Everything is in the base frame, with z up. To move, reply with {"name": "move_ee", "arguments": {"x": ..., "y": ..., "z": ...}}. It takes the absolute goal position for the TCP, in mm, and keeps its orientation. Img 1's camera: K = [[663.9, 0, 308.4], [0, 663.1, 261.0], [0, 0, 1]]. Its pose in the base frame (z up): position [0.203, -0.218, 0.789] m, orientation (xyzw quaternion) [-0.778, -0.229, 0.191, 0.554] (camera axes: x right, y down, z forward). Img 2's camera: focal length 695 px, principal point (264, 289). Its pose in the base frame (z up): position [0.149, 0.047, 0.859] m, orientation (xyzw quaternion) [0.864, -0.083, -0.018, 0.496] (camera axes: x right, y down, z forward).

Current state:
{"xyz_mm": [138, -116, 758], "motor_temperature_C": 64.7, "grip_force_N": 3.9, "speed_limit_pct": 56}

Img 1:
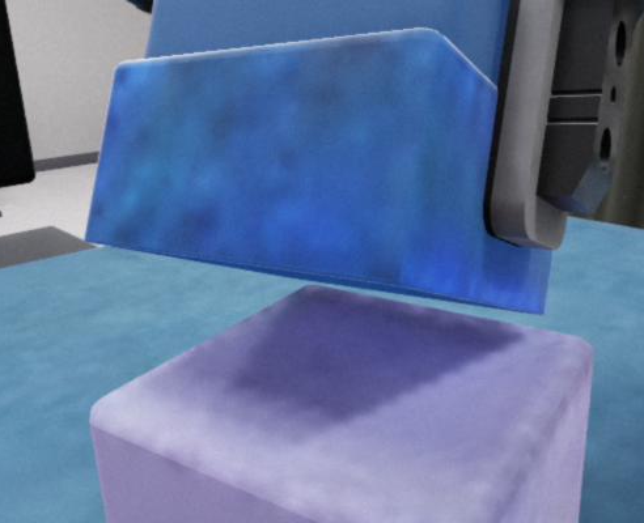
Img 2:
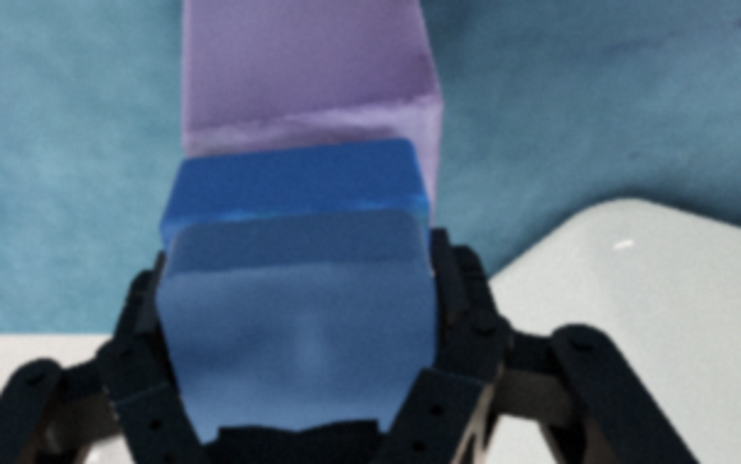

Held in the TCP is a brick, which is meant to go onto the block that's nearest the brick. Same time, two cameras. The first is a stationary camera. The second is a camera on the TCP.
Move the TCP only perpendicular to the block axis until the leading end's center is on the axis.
{"name": "move_ee", "arguments": {"x": 144, "y": -117, "z": 758}}
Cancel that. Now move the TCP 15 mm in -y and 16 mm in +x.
{"name": "move_ee", "arguments": {"x": 154, "y": -131, "z": 758}}
